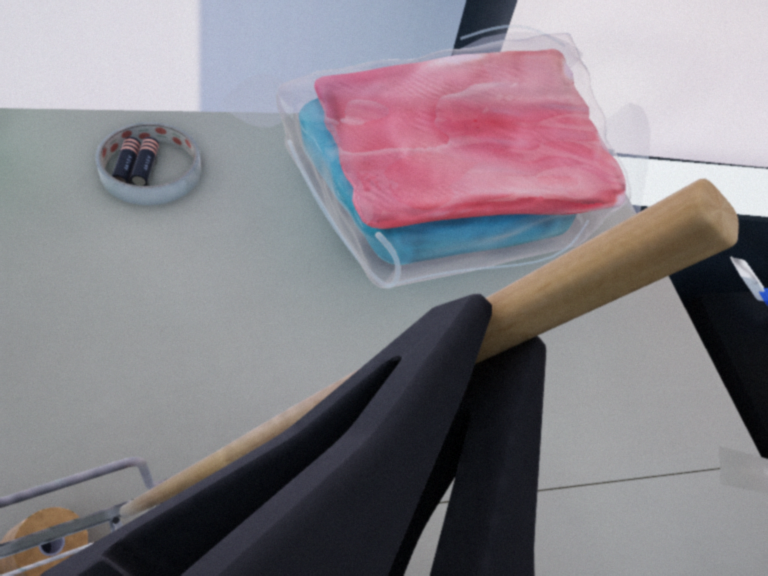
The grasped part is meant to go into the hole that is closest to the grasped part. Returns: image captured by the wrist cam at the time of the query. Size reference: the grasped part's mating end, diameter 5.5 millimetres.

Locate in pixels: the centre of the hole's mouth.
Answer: [51, 542]
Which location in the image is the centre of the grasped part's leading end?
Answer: [125, 511]
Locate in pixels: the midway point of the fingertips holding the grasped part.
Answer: [490, 322]
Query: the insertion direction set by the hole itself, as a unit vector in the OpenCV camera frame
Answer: [-0.61, 0.40, 0.68]
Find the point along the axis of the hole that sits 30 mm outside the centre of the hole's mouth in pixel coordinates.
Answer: [69, 534]
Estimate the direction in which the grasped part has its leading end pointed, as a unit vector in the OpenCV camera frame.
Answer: [-0.57, 0.39, 0.72]
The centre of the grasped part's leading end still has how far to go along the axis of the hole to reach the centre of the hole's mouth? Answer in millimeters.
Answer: Can't tell exactly from nearly end-on: about 98 to 137 mm. A look from the side would help.
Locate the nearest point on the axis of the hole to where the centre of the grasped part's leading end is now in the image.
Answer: [122, 507]
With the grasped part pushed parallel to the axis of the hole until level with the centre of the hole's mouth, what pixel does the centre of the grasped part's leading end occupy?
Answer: [54, 546]
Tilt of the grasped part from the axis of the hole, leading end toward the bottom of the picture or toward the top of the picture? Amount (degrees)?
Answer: 1.4° up
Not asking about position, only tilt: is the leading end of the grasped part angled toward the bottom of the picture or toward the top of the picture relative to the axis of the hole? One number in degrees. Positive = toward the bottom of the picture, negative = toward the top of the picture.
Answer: -1.4
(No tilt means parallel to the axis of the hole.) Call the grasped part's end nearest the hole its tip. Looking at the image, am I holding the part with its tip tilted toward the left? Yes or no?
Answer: No
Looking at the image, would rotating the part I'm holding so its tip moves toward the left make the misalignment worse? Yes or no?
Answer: No
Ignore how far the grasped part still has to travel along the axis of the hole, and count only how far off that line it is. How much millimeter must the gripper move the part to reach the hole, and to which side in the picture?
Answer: 1.4 mm to the left
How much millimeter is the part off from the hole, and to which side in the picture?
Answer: 1.4 mm to the right
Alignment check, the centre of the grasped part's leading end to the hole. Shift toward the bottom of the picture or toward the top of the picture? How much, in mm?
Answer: 1.3 mm up
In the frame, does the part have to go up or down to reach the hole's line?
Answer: It has to go up in the frame.
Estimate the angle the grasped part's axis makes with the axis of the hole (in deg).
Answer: 3.0
